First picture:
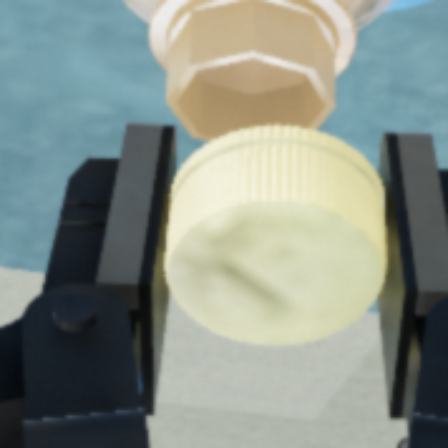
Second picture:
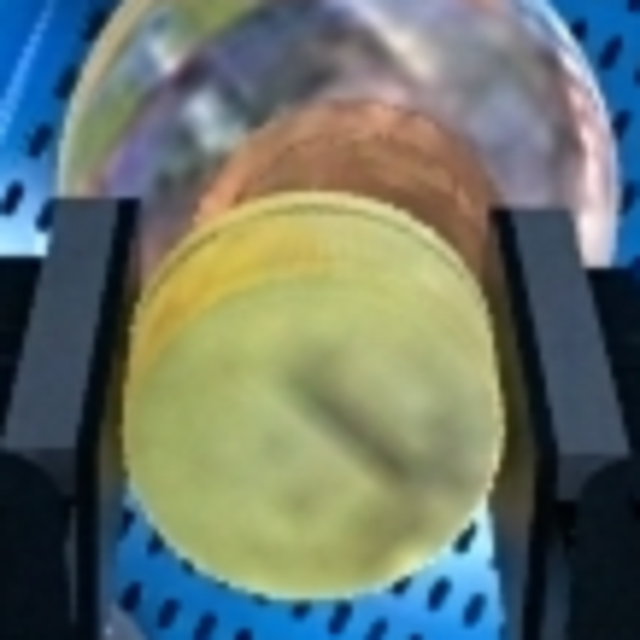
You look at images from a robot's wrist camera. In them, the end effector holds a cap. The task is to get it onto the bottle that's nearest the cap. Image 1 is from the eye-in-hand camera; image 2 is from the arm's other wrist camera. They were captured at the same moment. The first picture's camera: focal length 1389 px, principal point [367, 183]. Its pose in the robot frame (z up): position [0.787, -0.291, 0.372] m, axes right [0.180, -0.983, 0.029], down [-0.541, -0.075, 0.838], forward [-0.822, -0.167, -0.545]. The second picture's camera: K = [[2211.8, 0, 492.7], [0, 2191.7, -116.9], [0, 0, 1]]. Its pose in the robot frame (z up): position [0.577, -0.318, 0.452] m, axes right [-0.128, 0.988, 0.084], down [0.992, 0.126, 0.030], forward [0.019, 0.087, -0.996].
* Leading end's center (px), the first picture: [277, 205]
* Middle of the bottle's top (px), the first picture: [250, 104]
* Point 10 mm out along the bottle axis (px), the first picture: [249, 160]
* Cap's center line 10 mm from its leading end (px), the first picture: [277, 257]
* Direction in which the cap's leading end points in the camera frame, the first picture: [-0.04, -0.69, 0.73]
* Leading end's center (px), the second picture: [311, 357]
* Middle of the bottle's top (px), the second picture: [356, 288]
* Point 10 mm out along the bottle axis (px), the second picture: [359, 312]
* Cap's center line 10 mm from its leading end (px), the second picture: [311, 416]
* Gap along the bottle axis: 1.9 cm
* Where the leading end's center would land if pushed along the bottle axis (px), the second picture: [311, 307]
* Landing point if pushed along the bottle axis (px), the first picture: [278, 98]
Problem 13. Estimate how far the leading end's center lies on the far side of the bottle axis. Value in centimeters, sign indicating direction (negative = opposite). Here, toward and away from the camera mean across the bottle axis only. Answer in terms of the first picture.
-0.2
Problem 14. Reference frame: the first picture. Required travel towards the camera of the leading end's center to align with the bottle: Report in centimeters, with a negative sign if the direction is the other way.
-0.2
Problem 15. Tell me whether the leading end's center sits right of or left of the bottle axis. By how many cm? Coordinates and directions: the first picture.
Right, 0.4 cm
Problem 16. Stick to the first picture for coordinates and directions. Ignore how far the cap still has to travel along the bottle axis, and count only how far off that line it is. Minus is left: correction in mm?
-4 mm
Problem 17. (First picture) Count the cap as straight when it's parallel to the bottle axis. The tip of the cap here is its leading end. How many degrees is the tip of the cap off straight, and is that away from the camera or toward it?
14°, away from the camera
